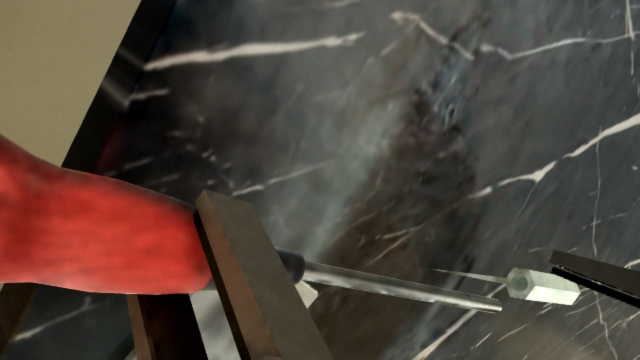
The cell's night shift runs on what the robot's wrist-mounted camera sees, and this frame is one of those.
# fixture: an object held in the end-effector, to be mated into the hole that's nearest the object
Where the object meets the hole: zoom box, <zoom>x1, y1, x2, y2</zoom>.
<zoom>430, 230, 560, 360</zoom>
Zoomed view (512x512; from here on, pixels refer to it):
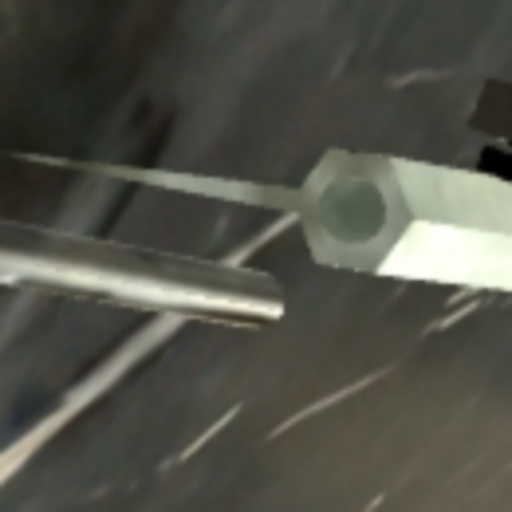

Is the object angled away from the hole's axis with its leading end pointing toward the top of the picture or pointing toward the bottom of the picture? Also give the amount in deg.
3° down

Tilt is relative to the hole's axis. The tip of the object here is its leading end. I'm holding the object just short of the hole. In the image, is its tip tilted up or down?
Down

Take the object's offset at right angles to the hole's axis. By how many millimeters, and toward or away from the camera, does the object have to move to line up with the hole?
2.2 mm toward the camera.

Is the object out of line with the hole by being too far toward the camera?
No

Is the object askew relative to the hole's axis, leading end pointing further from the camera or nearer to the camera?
nearer

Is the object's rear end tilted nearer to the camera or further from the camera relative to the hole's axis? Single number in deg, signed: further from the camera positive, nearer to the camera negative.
+3

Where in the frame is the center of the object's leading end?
(263, 301)

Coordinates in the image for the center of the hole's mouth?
(351, 209)

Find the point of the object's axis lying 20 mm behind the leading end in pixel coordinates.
(139, 277)

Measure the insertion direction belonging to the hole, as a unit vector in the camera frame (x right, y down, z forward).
[0.72, 0.19, 0.67]

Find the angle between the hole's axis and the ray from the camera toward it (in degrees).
28

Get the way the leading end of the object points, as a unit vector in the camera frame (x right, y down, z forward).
[0.74, 0.24, 0.63]

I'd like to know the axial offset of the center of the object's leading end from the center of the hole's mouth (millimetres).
11.3

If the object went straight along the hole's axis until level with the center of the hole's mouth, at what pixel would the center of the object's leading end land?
(322, 307)
